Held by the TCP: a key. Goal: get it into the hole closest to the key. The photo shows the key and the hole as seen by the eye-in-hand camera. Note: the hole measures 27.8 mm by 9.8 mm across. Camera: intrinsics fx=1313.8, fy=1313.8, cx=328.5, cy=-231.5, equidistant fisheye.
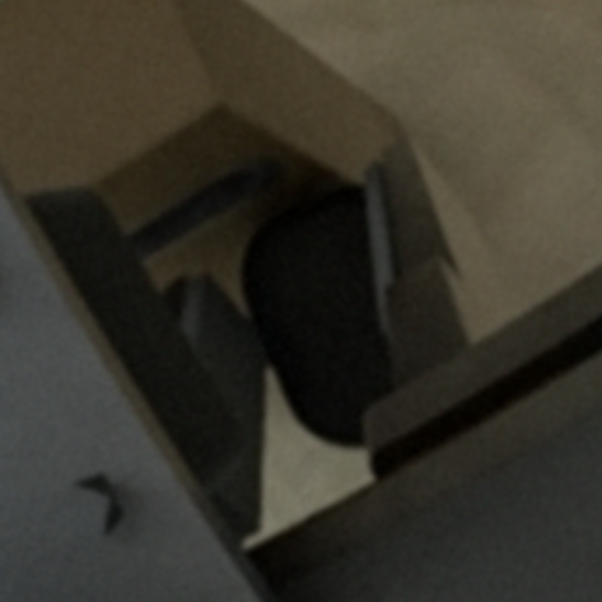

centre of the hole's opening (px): (171, 226)
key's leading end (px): (308, 203)
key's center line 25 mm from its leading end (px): (377, 360)
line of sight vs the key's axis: 69°
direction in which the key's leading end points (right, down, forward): [-0.37, -0.70, 0.61]
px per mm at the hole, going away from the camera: 3.0
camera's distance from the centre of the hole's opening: 17.7 cm
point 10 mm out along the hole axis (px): (200, 290)
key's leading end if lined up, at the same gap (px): (173, 230)
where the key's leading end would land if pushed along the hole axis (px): (306, 199)
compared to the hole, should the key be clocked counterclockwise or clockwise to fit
counterclockwise
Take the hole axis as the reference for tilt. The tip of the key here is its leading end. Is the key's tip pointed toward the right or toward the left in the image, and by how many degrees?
Toward the right, 3°
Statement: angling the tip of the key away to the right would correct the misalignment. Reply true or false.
false
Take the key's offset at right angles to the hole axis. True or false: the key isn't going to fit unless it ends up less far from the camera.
True
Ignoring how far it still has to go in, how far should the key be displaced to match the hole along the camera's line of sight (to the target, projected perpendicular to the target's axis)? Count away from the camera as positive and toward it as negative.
-11.5 mm
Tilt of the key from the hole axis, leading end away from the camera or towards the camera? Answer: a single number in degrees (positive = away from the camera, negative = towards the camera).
-1
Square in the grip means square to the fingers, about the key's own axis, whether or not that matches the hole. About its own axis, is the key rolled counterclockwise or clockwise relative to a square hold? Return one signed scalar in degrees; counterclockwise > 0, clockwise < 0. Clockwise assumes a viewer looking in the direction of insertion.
-12
